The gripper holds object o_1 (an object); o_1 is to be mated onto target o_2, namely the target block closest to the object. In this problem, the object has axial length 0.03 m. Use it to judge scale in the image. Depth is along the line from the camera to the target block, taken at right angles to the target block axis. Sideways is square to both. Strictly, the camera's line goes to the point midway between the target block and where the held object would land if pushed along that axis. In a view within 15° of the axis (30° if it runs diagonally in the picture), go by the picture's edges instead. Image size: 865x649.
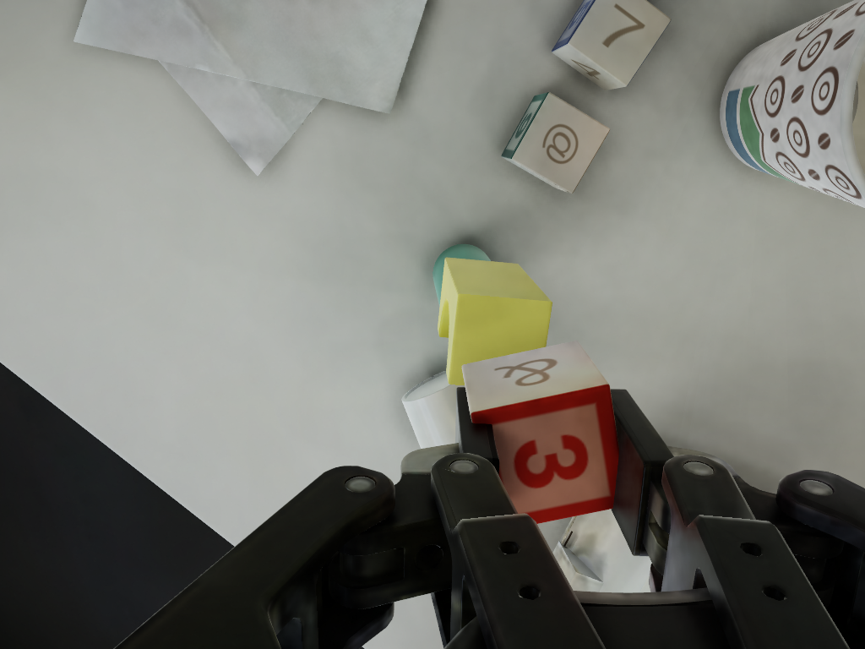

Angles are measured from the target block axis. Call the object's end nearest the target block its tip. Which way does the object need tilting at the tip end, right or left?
Left
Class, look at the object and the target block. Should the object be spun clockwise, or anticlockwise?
clockwise
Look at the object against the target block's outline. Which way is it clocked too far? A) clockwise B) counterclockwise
B
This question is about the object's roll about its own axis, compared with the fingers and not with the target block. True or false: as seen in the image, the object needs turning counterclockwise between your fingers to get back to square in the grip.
False
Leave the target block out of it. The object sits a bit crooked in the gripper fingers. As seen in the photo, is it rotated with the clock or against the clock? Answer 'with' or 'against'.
against
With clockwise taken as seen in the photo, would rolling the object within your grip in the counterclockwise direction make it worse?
Yes
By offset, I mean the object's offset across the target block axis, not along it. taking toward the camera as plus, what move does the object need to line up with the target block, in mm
+7.2 mm
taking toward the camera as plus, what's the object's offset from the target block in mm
-7.2 mm
